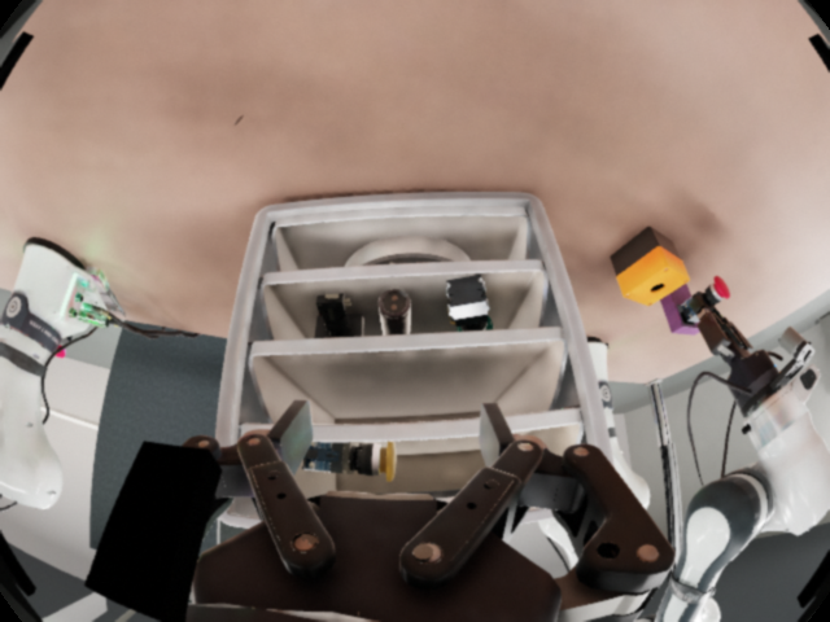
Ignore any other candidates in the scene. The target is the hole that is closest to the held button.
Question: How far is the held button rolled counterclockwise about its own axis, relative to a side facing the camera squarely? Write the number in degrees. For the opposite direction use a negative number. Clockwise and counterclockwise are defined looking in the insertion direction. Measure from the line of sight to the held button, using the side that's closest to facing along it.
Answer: -21
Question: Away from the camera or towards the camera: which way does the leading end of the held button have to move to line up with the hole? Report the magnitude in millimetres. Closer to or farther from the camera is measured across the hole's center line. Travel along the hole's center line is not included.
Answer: Can't tell exactly from this view: probably between 7 mm towards and 15 mm away. A closer look or another angle would help.
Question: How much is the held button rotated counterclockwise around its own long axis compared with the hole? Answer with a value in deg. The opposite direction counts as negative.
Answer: -1
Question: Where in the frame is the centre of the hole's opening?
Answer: (686,315)
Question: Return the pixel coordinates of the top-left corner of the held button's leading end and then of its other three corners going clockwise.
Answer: (679,306), (689,308), (696,323), (686,322)
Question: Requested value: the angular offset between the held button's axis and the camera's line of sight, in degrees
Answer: 67°
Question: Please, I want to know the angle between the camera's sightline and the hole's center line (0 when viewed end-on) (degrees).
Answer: 66°
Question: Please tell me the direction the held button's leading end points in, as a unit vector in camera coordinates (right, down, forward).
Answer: [-0.25, 0.53, 0.81]
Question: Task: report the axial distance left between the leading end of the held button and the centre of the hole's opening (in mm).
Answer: 2 mm
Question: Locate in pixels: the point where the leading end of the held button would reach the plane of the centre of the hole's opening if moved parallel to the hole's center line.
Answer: (687,315)
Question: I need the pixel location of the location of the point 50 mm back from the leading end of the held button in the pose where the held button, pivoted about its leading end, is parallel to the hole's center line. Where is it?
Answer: (712,299)
